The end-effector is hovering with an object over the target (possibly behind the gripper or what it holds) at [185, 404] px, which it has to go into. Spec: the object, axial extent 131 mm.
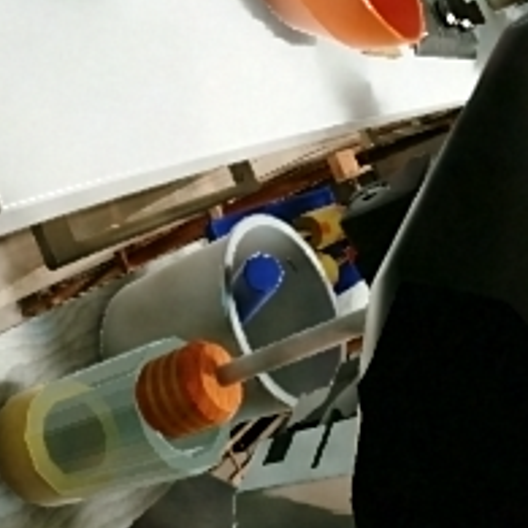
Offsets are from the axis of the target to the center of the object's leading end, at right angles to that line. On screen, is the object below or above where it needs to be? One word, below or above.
above
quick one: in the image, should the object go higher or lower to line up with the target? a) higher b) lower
b
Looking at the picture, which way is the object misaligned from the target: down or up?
Up
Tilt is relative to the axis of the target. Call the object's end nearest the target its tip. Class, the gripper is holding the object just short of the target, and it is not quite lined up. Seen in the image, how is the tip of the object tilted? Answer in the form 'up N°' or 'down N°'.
down 3°
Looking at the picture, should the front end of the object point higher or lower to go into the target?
higher
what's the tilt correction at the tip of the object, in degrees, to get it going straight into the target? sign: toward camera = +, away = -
-7°
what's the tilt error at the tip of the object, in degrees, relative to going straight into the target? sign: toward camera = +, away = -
+7°
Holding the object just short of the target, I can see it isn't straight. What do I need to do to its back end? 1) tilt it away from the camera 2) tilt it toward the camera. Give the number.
2
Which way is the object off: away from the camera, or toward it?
toward
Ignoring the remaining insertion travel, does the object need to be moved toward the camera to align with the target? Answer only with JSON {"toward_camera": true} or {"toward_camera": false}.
{"toward_camera": false}
